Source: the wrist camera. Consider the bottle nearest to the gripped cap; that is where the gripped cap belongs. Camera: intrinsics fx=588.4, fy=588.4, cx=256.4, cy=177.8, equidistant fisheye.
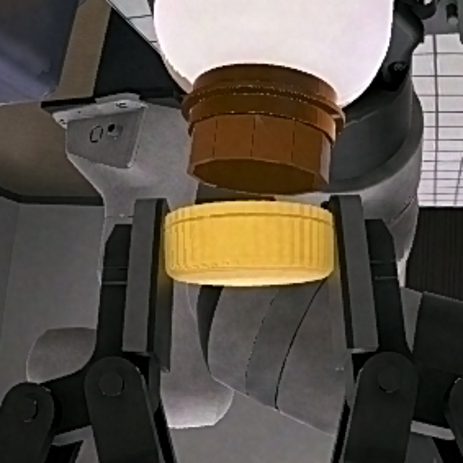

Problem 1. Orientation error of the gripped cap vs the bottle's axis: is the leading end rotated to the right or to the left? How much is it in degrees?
Left, 6°
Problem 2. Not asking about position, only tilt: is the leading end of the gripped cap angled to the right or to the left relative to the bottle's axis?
Left
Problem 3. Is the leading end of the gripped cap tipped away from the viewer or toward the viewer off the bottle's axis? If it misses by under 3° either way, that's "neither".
neither
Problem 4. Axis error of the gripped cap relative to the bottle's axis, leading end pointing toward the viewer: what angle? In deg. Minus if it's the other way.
-1
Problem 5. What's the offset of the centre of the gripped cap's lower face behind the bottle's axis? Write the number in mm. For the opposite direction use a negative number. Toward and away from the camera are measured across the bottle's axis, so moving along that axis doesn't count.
-0.1
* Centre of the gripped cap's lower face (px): (249, 219)
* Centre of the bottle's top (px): (256, 178)
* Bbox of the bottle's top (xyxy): [187, 157, 327, 195]
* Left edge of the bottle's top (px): (186, 171)
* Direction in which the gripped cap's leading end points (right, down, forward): [-0.02, -0.96, 0.27]
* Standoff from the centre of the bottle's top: 10.1 mm
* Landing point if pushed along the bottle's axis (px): (253, 178)
